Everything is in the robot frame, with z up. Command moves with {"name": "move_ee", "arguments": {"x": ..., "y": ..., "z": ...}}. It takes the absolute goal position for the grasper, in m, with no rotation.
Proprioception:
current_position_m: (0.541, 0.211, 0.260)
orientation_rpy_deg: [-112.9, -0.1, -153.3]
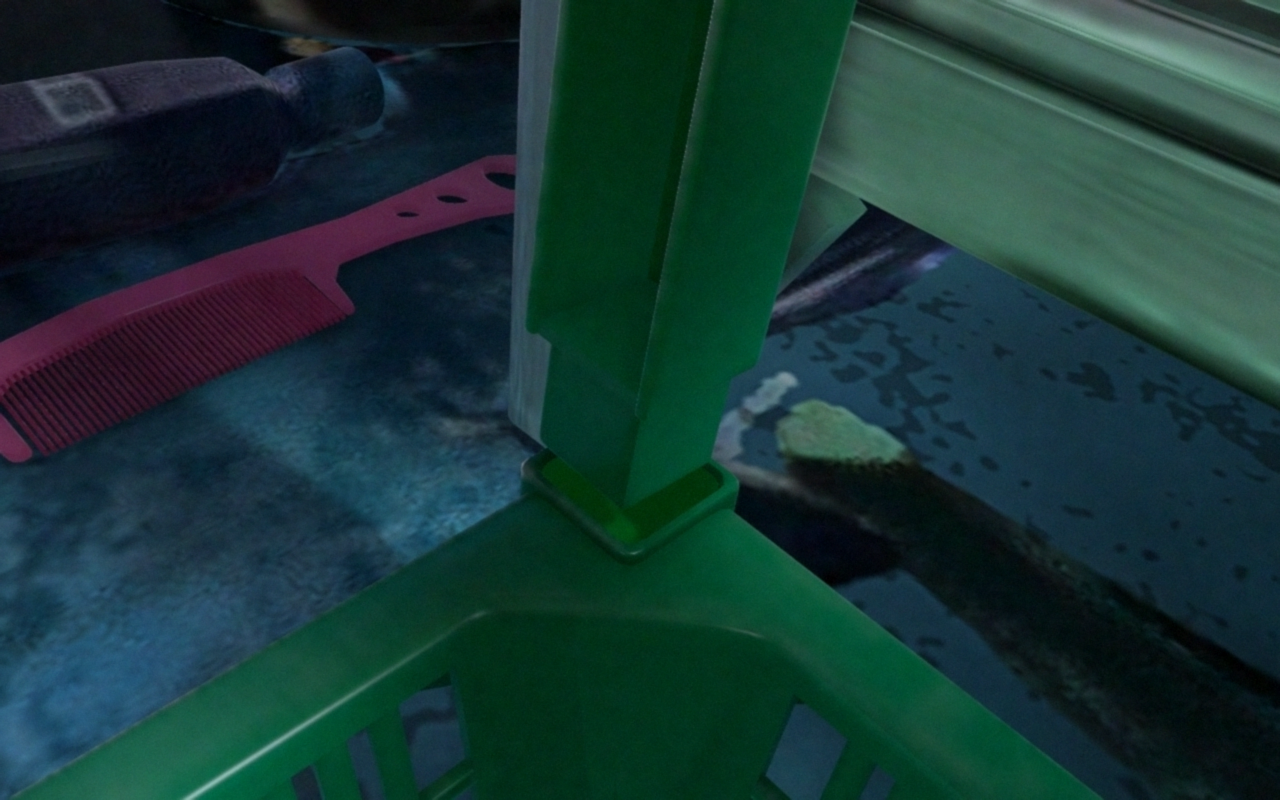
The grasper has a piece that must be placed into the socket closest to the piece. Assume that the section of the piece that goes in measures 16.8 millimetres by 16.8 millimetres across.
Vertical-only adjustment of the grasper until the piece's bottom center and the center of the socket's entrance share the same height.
{"name": "move_ee", "arguments": {"x": 0.541, "y": 0.211, "z": 0.259}}
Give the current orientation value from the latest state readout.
[-112.9, -0.1, -153.3]
